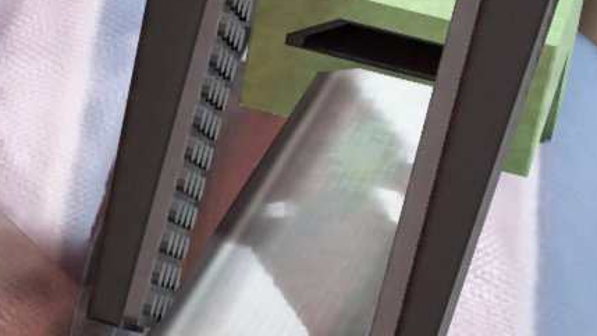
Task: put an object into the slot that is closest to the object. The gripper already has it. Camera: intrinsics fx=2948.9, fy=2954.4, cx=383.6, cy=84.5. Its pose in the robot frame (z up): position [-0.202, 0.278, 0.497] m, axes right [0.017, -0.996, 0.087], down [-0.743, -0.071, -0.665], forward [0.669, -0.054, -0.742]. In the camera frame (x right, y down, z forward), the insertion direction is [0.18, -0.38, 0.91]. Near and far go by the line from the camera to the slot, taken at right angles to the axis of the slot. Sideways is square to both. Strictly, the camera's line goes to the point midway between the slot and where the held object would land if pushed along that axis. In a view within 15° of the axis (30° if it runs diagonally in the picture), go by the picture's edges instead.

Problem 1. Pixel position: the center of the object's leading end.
(409, 90)

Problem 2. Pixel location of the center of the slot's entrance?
(400, 53)

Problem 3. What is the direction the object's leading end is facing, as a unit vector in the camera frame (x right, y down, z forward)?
[0.16, -0.28, 0.95]

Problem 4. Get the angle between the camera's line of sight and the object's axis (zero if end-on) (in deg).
18.9

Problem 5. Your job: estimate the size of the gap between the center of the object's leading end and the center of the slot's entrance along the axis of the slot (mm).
13.7

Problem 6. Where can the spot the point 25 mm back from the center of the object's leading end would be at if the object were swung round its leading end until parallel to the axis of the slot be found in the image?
(382, 151)

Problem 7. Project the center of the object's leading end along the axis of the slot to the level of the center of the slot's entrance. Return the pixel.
(423, 58)

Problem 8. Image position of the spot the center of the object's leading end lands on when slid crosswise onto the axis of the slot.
(386, 84)

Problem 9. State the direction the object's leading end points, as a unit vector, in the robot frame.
[0.85, -0.19, -0.50]

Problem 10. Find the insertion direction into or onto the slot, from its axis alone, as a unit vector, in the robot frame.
[0.89, -0.20, -0.40]

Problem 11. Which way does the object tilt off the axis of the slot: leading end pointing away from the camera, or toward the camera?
away

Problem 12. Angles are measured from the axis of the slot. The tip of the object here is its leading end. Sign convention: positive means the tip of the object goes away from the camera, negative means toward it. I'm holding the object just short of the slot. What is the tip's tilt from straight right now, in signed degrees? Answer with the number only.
6.1

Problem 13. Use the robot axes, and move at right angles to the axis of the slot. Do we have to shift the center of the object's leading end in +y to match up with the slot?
yes

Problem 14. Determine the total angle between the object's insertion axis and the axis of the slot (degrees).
6.2

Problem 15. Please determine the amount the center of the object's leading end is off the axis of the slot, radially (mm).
3.9
